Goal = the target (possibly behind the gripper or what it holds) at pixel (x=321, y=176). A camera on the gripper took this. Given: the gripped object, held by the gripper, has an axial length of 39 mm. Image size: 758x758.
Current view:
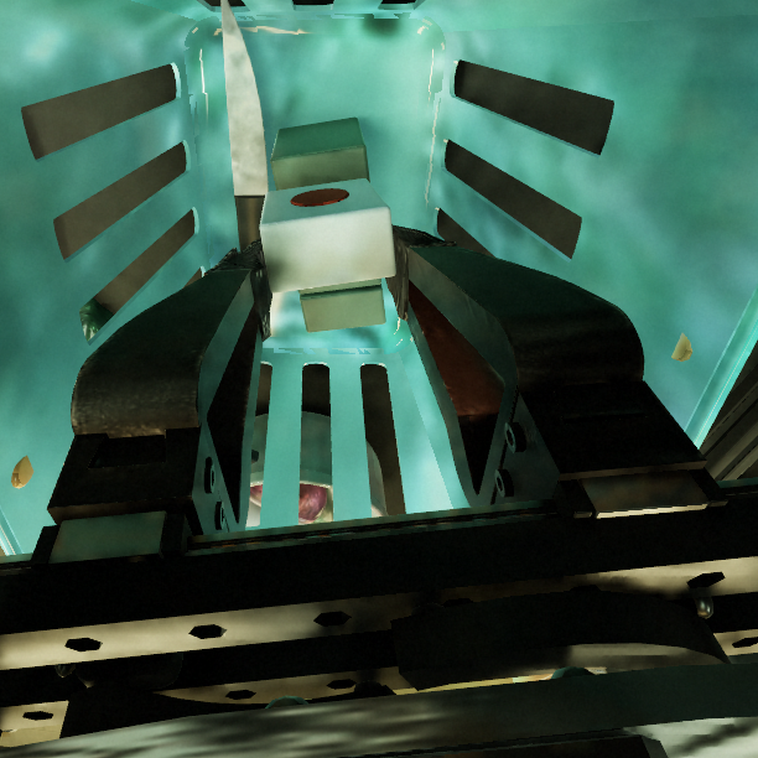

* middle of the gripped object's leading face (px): (319, 212)
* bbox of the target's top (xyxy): [268, 144, 371, 207]
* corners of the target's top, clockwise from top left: (268, 159), (366, 144), (371, 193), (279, 207)
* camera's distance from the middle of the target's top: 17.7 cm
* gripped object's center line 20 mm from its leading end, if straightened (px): (320, 241)
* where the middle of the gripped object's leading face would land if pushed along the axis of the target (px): (319, 192)
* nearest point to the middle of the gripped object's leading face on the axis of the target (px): (321, 195)

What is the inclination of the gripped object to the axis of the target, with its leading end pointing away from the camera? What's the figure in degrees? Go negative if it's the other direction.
+11

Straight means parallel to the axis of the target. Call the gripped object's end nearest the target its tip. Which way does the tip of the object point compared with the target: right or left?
Left

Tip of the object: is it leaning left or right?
Left.

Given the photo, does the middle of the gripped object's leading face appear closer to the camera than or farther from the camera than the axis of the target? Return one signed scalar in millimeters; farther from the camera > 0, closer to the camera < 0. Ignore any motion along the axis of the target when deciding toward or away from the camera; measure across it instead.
+6.5

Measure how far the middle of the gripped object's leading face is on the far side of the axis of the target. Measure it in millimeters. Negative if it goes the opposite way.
+6.5

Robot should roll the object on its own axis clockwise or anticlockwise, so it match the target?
anticlockwise

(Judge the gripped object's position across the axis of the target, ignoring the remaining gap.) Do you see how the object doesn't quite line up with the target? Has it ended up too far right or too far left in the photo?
It's ended up too far left.

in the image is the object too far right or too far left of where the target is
too far left
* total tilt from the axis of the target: 12°
